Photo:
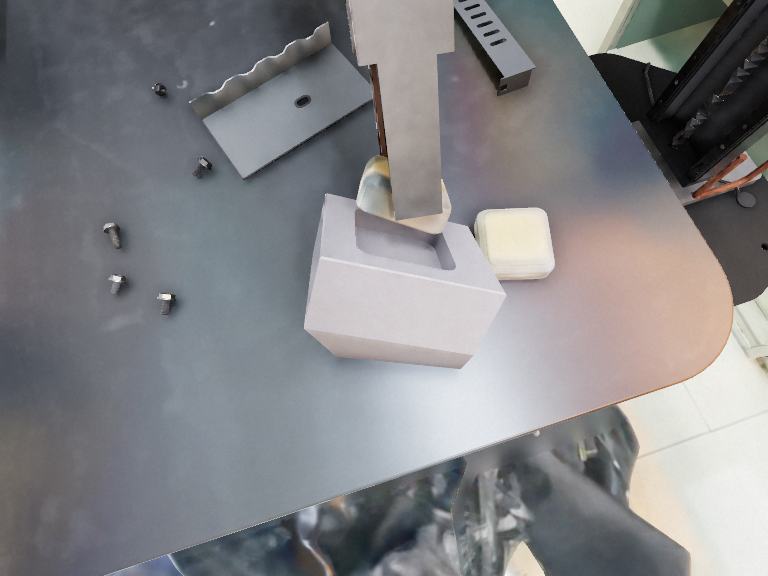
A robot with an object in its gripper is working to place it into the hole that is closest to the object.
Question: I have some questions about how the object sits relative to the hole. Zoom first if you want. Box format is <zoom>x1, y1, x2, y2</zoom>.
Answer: <zoom>320, 130, 490, 300</zoom>
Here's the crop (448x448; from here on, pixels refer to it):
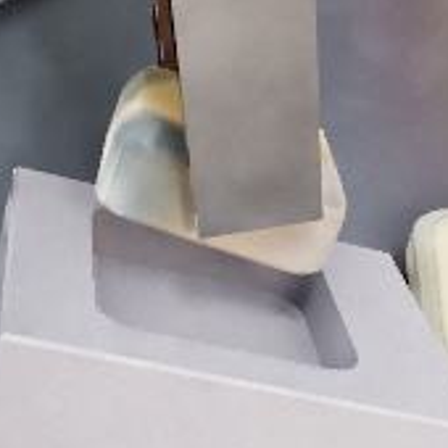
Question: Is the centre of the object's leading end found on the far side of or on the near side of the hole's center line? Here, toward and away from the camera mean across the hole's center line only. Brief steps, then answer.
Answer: Leading end at (206, 203), hole at (218, 283)
Gap along the axis ≈ 3.0 mm
Pushed straight in, it lands at (201, 221)
Its miss has a component of 52.6 px to the far side
Scale that way ≈ 2.78 px/mm
Offset = 52.6 / 2.78 = 18.9 mm
Final answer: far side
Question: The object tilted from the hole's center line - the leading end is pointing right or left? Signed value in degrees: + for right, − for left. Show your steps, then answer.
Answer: Leading end at (206, 203)
10 mm back along its center line: (231, 141)
If it were straight, that would be at (227, 140)
The difference has a component of 3.8 px right
At about 6.96 px/mm, that's 3.8 / 6.96 = 0.5 mm
Its tail end leans asin(0.5 / 10) = 3° that way, so its leading end points left
Final answer: -3
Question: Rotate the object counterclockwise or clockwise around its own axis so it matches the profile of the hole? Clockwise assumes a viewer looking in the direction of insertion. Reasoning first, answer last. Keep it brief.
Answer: Across its leading end, its midline runs from (98, 167) to (311, 238)
Matched to the hole, that would run from (98, 171) to (309, 234)
So it's rolled about 6° clockwise
Final answer: counterclockwise
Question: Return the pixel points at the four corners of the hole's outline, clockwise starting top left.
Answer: (89, 201), (314, 253), (368, 377), (95, 321)
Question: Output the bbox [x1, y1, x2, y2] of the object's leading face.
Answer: [90, 132, 323, 286]
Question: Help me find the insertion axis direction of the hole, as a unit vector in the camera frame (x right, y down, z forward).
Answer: [-0.27, 0.80, 0.53]
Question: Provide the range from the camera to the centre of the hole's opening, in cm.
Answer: 14.6 cm
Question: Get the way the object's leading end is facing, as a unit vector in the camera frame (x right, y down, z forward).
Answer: [-0.33, 0.80, 0.50]
